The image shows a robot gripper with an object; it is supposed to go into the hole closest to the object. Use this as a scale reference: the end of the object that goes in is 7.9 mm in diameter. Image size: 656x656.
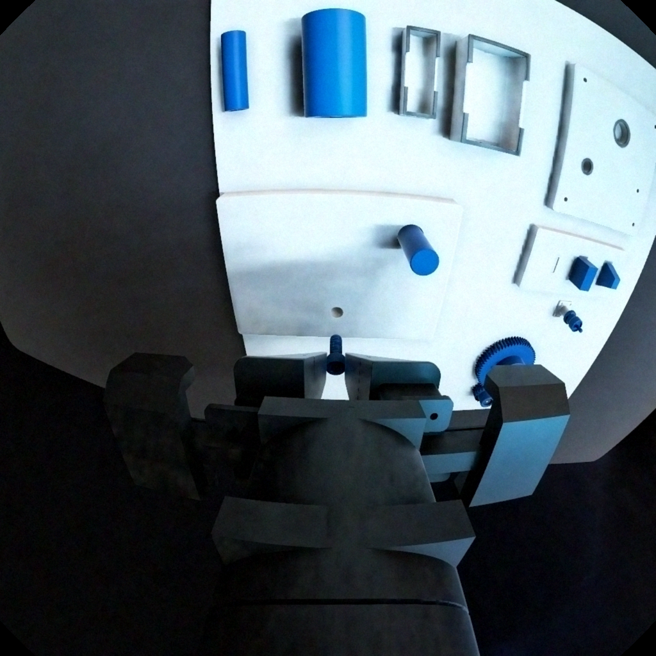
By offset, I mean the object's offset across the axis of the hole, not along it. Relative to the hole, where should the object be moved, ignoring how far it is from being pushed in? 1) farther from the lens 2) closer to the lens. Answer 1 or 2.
2
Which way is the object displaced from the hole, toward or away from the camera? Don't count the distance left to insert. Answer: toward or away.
away
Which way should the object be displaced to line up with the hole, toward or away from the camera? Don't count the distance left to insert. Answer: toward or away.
toward
